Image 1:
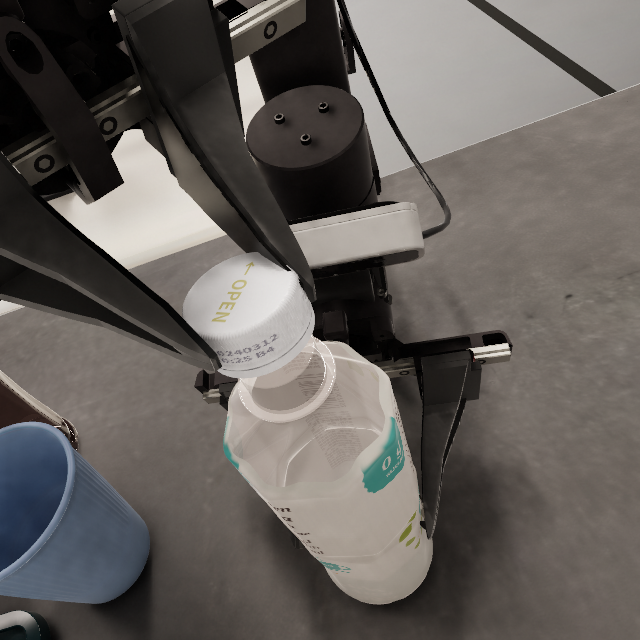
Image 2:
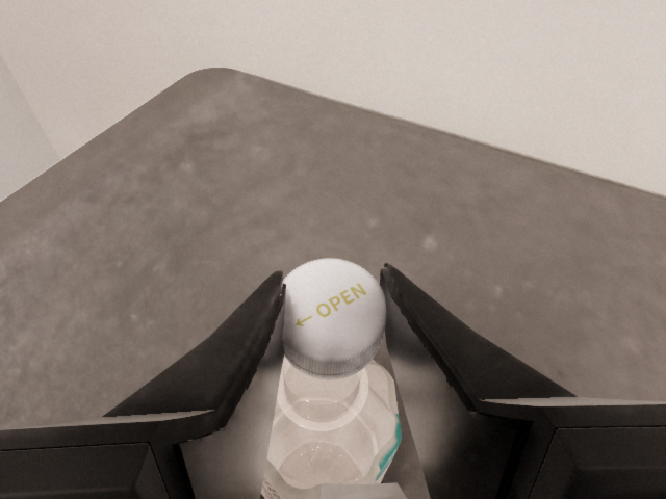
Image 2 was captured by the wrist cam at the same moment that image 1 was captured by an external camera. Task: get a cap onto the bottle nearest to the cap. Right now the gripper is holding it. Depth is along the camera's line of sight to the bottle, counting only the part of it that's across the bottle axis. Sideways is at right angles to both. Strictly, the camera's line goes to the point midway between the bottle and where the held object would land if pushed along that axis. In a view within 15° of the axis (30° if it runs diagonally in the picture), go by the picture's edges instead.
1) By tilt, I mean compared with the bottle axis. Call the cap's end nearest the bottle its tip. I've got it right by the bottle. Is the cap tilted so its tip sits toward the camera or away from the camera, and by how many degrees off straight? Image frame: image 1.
Tip toward the camera, 6.4°

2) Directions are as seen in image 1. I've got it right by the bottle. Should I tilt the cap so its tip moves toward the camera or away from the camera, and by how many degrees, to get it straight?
Tip away from the camera, 6.4°

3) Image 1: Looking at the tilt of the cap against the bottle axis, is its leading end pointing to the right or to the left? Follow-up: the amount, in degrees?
0.8° right

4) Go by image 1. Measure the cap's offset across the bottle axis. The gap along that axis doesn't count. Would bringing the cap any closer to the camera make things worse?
Yes

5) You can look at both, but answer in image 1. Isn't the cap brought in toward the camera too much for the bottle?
Yes
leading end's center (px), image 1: [260, 331]
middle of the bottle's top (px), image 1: [273, 350]
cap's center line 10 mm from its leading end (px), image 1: [245, 305]
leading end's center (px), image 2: [329, 328]
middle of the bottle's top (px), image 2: [322, 364]
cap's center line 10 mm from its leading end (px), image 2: [329, 313]
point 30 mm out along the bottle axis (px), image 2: [323, 314]
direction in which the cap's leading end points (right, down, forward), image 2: [-0.01, 0.55, 0.84]
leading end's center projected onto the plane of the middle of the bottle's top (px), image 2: [328, 352]
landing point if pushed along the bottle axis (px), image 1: [276, 363]

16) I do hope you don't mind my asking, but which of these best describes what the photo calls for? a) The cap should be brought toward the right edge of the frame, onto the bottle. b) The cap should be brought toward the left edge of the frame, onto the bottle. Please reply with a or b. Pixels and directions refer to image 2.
b
